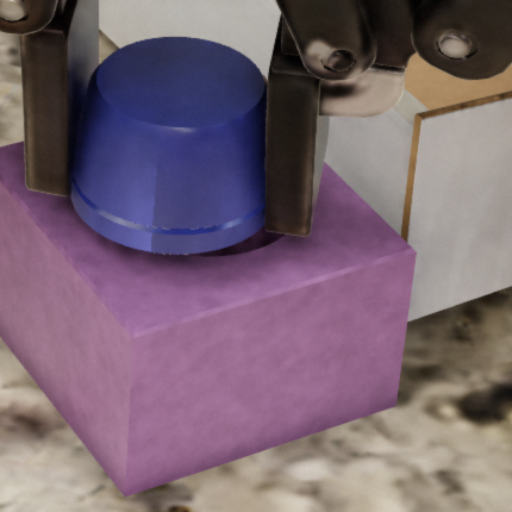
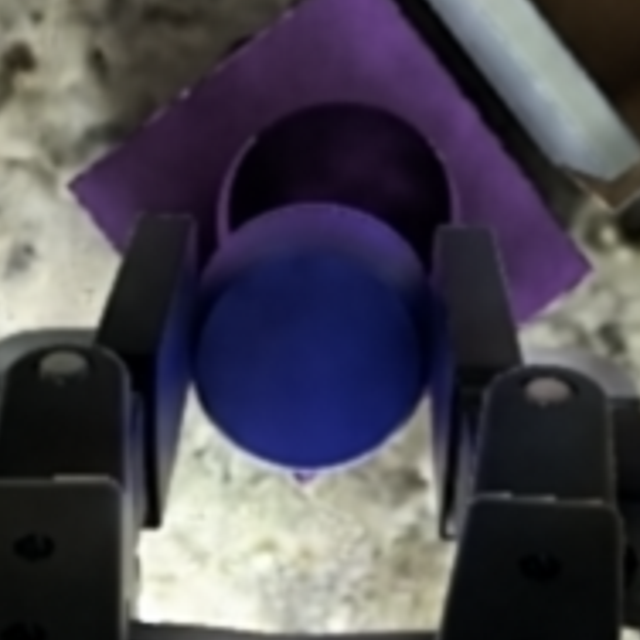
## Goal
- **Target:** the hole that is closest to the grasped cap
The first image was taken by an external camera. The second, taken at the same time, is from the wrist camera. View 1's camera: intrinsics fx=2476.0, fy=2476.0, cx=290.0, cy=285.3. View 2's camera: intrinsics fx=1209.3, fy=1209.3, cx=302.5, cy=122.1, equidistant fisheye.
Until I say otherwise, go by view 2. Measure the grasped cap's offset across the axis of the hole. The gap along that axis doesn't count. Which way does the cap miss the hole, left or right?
left
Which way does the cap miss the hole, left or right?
left
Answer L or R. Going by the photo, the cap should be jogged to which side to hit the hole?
R
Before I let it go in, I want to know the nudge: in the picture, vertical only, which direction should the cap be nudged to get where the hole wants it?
Up
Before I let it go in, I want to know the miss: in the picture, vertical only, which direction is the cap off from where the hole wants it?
Down
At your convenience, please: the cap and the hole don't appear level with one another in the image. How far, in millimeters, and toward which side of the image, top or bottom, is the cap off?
Toward the bottom, 12 mm
